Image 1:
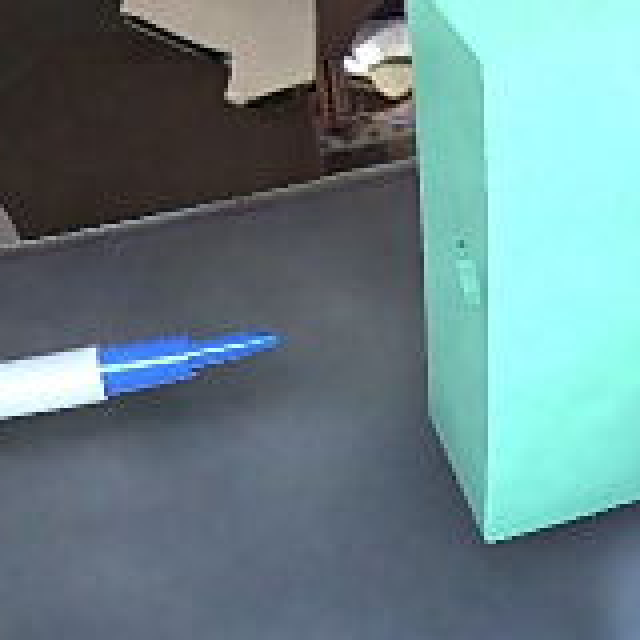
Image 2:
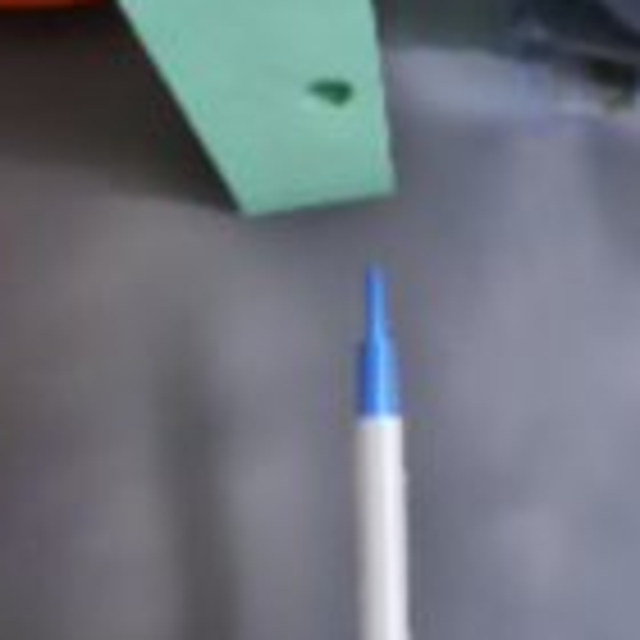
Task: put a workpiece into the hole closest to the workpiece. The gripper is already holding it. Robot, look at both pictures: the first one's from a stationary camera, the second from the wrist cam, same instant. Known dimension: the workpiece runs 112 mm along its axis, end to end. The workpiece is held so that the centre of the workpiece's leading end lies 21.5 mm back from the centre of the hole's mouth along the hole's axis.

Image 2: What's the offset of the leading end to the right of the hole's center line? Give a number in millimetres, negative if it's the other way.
3.0

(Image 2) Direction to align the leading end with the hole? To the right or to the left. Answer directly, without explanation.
left

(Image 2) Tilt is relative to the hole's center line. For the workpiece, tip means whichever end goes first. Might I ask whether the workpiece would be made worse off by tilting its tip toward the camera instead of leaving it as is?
Yes

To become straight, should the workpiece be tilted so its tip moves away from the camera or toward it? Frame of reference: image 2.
It should be tilted so its tip moves away from the camera.

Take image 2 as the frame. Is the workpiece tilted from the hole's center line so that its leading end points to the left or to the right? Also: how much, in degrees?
right, 6°

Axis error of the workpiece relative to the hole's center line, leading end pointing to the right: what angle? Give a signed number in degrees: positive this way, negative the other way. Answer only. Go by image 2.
6
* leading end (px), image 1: (276, 338)
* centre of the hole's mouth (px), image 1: (467, 273)
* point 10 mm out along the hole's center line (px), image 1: (377, 295)
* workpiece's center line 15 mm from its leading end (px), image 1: (131, 367)
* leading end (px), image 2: (373, 266)
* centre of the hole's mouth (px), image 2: (323, 95)
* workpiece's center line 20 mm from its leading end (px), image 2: (378, 435)
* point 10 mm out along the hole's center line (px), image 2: (335, 176)
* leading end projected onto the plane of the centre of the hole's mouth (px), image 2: (348, 91)
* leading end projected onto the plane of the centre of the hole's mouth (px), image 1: (477, 289)

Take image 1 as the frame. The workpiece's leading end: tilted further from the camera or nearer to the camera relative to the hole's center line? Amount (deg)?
nearer, 8°

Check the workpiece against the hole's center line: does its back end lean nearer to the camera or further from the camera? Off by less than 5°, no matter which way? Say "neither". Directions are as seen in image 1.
further
